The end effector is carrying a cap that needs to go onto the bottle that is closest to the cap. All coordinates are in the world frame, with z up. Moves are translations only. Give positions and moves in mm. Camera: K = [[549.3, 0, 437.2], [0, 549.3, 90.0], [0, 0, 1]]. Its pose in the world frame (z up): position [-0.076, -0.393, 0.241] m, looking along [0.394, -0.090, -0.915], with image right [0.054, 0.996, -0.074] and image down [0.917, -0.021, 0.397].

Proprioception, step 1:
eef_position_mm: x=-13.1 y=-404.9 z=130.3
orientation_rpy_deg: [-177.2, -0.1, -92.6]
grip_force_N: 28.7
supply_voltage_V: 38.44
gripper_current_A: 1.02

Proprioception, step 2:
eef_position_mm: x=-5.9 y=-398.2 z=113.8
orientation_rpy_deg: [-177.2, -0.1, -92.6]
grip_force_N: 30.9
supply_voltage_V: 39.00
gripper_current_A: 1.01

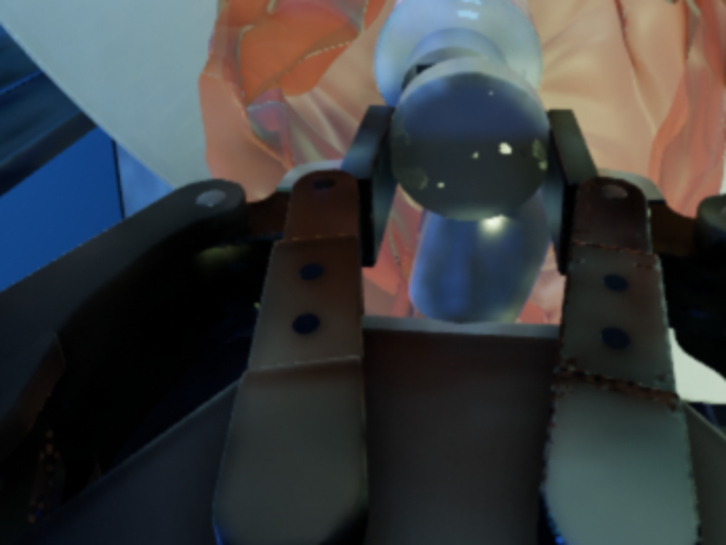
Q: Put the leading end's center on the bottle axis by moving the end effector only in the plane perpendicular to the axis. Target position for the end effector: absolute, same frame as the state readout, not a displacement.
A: x=-6.3 y=-403.0 z=113.8
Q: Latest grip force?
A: 30.9 N
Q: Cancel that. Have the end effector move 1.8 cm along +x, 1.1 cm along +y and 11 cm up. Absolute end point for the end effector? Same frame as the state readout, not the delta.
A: x=12.1 y=-387.2 z=223.8
